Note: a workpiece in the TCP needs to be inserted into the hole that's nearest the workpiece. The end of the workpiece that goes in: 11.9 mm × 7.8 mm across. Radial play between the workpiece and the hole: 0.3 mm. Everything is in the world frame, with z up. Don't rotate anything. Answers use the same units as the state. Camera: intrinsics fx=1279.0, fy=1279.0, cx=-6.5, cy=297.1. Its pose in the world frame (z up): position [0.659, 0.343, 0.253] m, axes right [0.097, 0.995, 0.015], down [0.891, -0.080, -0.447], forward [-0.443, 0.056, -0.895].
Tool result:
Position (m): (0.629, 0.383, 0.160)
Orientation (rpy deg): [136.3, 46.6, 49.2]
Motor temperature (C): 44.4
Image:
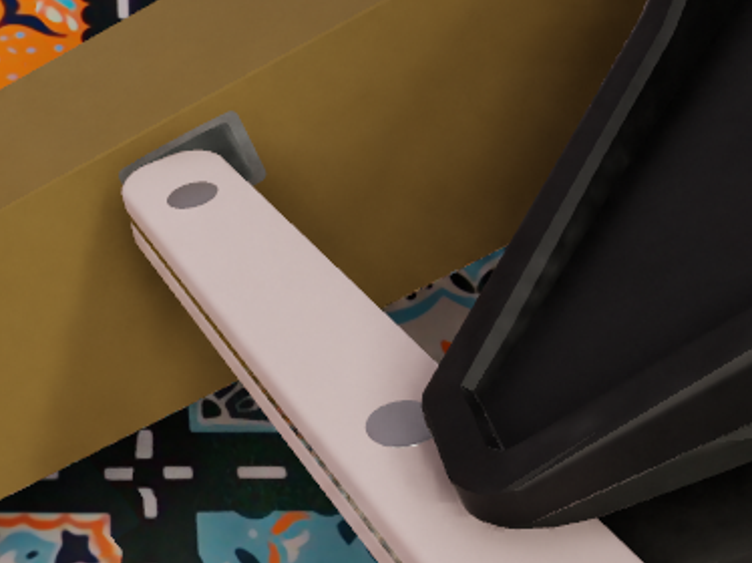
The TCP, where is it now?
(0.629, 0.383, 0.160)
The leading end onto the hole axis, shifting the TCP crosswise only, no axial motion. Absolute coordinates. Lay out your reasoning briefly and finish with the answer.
Now at (0.629, 0.383, 0.160)
Move by (0.000, 0.004, 0.000)
x: 0.629 + 0.000 = 0.629
y: 0.383 + 0.004 = 0.387
z: 0.160 + 0.000 = 0.160
=> (0.629, 0.387, 0.160)
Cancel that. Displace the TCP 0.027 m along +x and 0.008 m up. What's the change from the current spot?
(0.027, 0.000, 0.008)
